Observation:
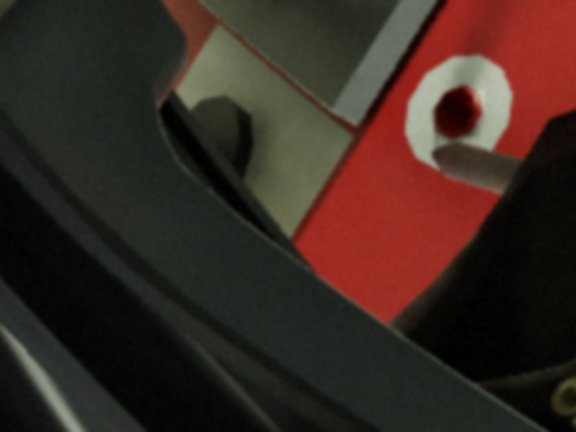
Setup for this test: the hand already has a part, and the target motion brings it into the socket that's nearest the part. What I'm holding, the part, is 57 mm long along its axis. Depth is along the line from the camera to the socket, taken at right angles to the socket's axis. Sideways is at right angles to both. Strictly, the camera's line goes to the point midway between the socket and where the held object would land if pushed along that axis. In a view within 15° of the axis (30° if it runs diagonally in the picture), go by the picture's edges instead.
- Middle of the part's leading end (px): [436, 154]

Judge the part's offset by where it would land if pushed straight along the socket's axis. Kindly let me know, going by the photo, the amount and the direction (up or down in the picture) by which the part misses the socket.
Down, 8 mm

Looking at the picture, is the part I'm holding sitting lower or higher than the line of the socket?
lower
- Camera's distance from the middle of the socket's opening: 19.1 cm
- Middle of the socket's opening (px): [459, 113]

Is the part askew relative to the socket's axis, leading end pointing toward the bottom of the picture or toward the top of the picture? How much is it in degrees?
Down, 11°
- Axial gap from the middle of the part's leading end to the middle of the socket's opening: 1 mm
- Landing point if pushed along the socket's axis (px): [432, 151]
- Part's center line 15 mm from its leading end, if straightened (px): [485, 189]
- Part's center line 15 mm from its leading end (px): [491, 170]
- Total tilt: 12°
